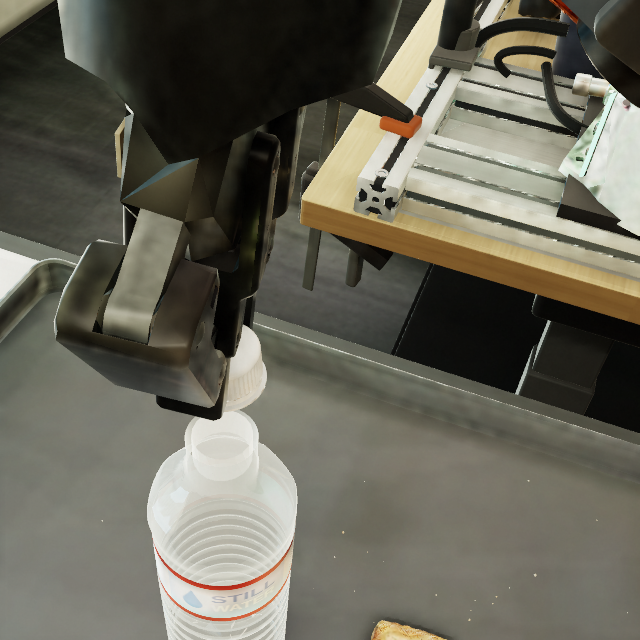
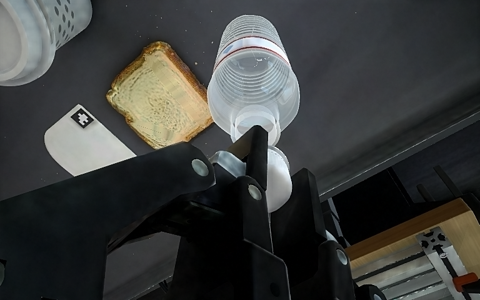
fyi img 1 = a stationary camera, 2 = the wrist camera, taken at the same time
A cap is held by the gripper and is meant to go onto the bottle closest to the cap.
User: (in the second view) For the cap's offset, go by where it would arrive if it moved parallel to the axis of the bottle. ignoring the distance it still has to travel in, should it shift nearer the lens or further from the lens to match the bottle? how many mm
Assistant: nearer the lens, 2.2 mm

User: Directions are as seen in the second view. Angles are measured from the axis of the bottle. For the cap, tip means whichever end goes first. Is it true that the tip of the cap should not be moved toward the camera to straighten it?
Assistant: No

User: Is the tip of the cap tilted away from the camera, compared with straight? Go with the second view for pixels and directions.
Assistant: Yes

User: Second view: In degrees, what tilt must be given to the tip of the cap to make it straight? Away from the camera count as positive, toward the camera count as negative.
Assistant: -6°
